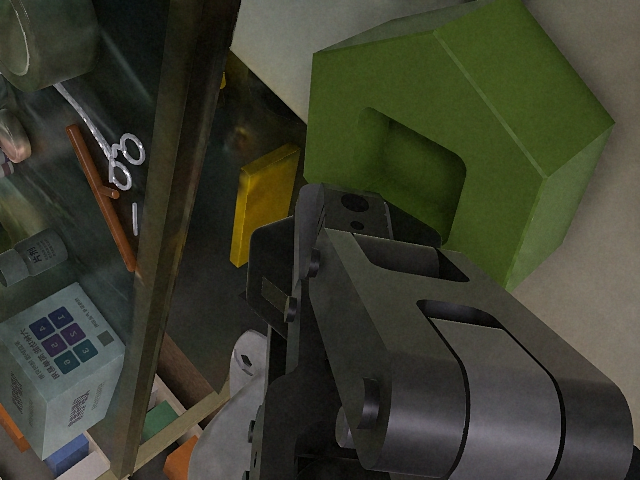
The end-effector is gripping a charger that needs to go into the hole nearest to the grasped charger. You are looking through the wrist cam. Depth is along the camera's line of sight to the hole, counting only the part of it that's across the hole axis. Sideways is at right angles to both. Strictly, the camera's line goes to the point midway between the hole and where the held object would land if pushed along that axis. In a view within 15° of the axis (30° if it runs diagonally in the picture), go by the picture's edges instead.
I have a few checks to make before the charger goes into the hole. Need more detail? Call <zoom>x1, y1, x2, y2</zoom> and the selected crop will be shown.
<zoom>220, 10, 610, 400</zoom>
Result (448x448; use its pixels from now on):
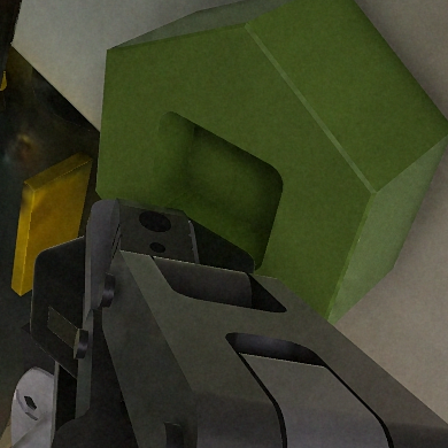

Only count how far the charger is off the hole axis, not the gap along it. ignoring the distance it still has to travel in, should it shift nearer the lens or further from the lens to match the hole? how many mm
nearer the lens, 9.2 mm

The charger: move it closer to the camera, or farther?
Closer

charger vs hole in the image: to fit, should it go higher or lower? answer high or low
high

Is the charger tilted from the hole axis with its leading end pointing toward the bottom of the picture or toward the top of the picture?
Down

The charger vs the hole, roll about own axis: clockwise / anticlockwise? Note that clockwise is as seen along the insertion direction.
Anticlockwise
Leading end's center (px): x=206, y=270
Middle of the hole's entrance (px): x=210, y=192
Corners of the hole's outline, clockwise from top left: x=161, y=105, x=287, y=173, x=258, y=277, x=147, y=207
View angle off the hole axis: 46.5°
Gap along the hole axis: 6.8 mm
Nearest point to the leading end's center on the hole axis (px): x=192, y=204
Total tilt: 10.3°
